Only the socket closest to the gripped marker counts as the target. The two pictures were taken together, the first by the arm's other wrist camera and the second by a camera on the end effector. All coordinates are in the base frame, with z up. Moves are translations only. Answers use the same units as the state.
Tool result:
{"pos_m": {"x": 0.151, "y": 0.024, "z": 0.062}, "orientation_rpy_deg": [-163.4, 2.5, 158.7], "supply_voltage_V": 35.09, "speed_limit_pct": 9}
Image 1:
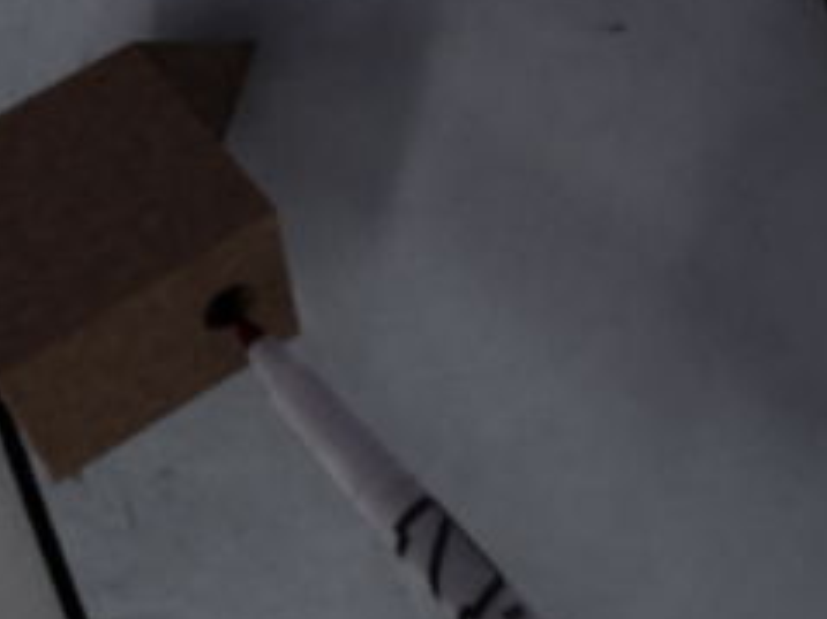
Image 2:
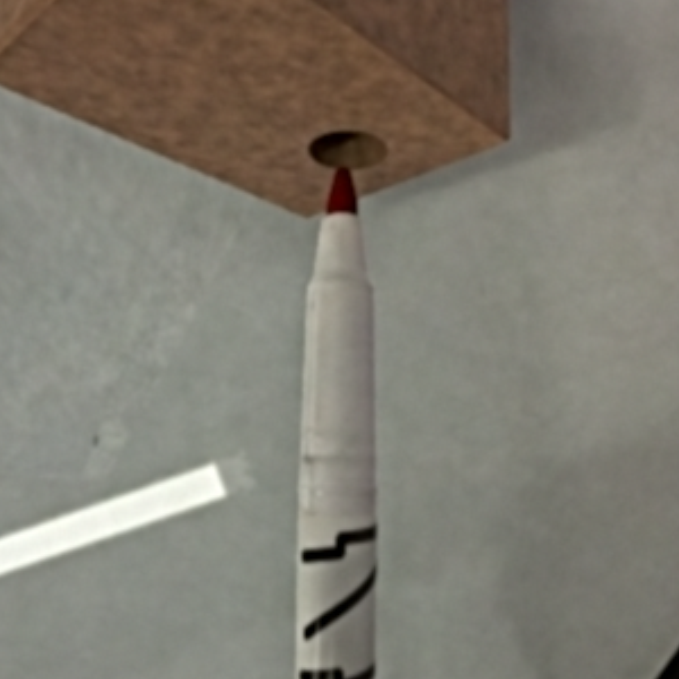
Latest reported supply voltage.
35.09 V
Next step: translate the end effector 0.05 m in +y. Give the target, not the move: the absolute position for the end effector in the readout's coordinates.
{"x": 0.151, "y": 0.074, "z": 0.062}
